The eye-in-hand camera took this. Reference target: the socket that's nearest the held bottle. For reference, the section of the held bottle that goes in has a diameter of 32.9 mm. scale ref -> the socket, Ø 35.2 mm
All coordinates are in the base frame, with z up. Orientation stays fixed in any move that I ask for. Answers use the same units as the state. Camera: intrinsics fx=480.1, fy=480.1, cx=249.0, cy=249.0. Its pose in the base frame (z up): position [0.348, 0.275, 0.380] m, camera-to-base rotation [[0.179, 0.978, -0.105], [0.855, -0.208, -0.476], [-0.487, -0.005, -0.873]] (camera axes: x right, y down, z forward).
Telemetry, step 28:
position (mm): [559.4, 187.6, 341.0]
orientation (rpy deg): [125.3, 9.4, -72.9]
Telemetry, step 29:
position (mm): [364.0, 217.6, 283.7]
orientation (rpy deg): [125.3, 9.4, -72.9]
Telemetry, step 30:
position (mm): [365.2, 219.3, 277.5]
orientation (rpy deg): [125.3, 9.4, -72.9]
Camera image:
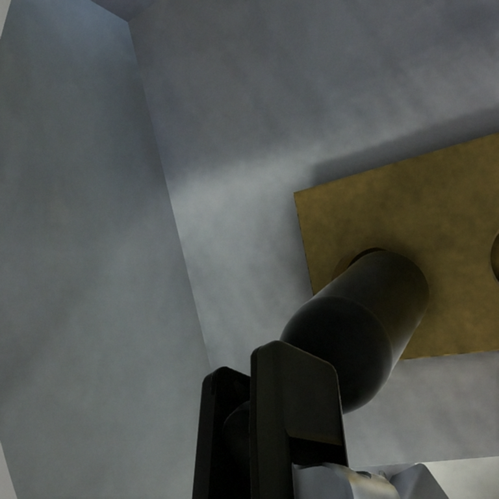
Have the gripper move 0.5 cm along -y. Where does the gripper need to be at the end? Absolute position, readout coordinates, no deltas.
[365.2, 214.3, 277.5]
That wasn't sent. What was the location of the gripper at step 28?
[559.4, 187.6, 341.0]
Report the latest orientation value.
[125.3, 9.4, -72.9]
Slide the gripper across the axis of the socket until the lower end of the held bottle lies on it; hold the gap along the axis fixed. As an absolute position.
[363.8, 209.9, 277.5]
